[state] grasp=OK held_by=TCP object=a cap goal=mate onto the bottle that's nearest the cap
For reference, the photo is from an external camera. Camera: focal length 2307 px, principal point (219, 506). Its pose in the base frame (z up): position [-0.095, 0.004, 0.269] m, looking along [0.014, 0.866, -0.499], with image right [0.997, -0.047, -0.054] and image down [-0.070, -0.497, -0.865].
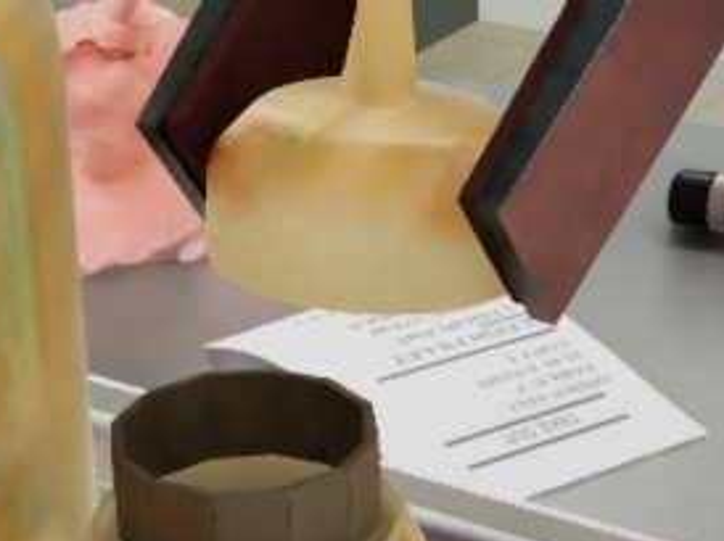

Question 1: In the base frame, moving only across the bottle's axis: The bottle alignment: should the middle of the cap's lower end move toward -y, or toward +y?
+y
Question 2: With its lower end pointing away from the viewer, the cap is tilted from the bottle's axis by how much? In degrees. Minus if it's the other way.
-4
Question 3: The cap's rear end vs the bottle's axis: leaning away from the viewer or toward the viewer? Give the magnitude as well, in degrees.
Away, 4°
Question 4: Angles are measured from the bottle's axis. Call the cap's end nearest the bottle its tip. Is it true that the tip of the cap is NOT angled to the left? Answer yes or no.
no
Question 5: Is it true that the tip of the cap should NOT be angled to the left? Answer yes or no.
yes
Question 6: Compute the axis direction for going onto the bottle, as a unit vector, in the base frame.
[0.00, 0.00, -1.00]
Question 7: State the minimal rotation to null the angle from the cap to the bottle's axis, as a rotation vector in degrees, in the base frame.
[3, -5, 0]
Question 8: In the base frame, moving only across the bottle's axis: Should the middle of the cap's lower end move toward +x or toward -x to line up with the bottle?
-x
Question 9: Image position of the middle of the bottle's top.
(243, 428)
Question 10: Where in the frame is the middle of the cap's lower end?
(369, 258)
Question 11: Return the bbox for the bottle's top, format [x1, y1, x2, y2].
[112, 368, 376, 494]
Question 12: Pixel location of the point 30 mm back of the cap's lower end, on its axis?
(383, 27)
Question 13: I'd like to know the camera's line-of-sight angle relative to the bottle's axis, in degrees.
62°
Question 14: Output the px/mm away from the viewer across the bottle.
3.5
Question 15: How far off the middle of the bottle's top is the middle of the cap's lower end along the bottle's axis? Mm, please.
24.1 mm
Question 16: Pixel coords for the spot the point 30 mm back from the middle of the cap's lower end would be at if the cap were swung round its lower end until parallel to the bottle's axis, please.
(363, 32)
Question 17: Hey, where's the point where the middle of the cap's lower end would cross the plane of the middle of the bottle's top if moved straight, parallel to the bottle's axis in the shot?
(373, 424)
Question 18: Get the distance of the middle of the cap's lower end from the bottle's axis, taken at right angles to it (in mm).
17.3 mm
